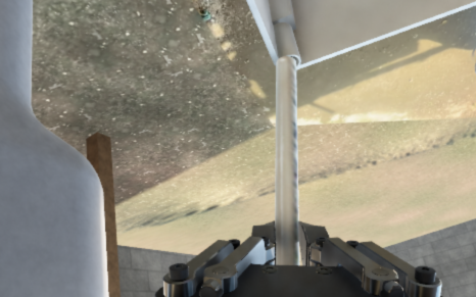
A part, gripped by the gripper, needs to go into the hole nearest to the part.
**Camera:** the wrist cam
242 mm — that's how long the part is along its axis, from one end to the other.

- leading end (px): (286, 62)
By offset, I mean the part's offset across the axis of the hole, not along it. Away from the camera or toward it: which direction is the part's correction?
Away from the camera.
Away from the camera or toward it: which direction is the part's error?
Toward the camera.
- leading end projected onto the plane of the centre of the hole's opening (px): (285, 59)
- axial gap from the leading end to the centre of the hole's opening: 0.003 m
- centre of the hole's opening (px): (288, 63)
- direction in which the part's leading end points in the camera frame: [0.02, -0.93, 0.36]
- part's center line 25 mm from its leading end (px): (286, 92)
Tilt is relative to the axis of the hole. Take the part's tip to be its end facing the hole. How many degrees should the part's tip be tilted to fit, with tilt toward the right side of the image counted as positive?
-12°
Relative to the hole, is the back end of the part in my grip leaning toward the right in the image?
No
